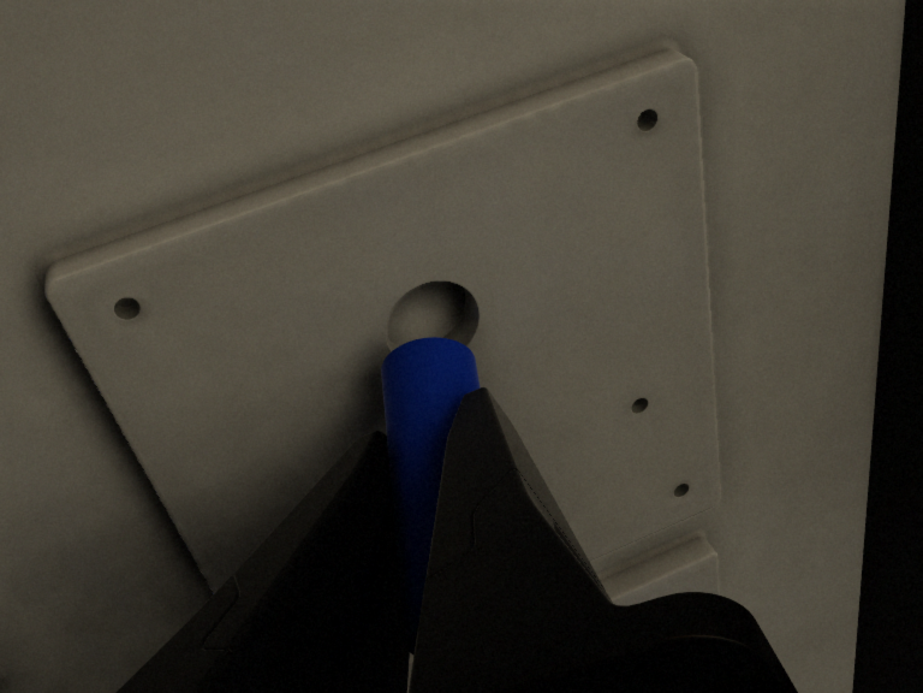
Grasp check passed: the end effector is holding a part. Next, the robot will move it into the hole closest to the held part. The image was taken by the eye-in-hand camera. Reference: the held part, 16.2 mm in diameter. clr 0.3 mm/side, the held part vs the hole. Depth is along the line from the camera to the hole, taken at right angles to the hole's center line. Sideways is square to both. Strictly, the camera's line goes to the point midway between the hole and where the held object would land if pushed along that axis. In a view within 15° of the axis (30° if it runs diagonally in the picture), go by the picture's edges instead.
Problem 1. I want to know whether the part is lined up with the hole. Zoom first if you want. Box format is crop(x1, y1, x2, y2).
crop(350, 230, 620, 500)
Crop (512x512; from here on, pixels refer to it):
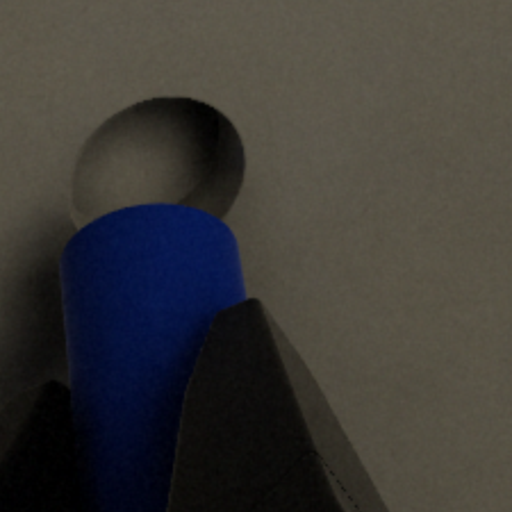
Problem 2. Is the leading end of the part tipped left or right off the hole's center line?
Right
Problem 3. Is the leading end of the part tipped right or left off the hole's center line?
Right
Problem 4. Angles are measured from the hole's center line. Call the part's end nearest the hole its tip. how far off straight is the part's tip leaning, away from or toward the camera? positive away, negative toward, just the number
-12°
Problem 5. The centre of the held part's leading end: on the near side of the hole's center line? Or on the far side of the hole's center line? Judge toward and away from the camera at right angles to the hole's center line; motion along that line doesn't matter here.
Far side
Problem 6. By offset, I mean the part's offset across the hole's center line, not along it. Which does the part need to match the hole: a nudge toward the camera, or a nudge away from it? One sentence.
It needs a nudge toward the camera.
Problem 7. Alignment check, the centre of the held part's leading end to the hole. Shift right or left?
Right
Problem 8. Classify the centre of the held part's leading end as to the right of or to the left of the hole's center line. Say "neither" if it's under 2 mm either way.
Left
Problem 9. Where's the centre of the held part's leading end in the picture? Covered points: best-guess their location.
(148, 256)
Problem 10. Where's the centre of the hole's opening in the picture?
(157, 180)
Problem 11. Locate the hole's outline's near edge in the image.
(117, 114)
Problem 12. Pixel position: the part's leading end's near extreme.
(110, 207)
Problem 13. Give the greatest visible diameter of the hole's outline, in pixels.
184 px
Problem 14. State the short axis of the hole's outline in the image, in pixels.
149 px
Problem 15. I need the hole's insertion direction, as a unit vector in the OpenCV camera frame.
[-0.34, -0.51, 0.79]
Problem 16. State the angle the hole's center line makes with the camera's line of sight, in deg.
36°
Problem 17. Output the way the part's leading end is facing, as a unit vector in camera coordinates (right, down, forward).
[-0.12, -0.78, 0.62]
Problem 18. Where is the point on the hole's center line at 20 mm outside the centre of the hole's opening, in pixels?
(231, 298)
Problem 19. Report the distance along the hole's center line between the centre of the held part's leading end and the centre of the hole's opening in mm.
7.9 mm
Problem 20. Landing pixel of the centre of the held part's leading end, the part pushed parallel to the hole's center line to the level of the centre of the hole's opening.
(122, 212)
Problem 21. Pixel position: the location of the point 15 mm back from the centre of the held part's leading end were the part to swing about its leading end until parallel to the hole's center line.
(204, 351)
